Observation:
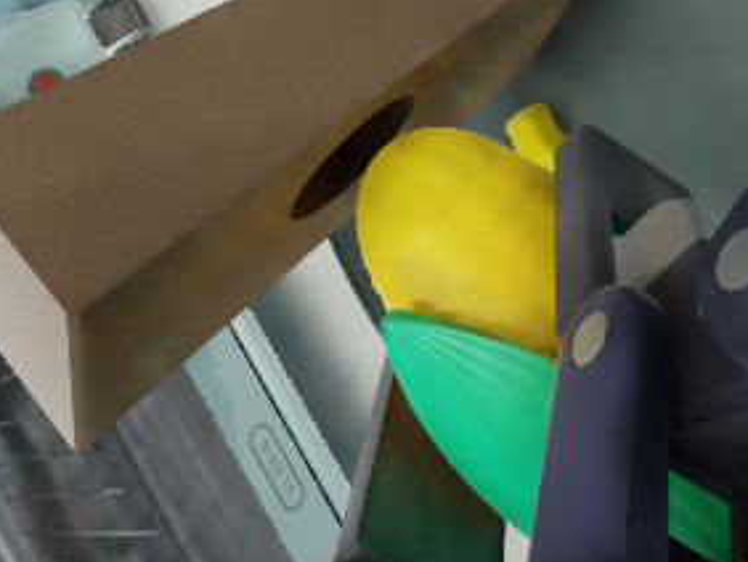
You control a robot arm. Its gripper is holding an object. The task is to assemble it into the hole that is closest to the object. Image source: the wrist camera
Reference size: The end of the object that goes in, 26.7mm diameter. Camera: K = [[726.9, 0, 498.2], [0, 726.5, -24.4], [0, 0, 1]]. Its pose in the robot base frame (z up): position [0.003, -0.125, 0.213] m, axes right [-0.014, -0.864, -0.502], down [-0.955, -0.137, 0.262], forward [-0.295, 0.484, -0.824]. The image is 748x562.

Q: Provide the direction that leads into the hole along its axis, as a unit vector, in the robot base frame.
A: [0.54, 0.84, 0.00]
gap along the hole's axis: 3.1 mm
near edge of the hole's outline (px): (340, 143)
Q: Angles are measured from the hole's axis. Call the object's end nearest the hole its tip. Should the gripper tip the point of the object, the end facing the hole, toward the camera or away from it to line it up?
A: Toward the camera
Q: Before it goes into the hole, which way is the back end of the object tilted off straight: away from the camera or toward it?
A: The back end is tilted 3° toward the camera.
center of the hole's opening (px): (355, 157)
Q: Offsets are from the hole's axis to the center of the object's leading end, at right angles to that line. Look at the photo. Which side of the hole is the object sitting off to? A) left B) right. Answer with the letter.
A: B
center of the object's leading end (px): (381, 152)
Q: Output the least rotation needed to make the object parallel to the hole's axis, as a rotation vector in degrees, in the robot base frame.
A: [2, -1, -2]
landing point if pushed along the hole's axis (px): (369, 140)
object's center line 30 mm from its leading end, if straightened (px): (516, 286)
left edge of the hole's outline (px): (292, 221)
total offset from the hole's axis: 3.9 mm
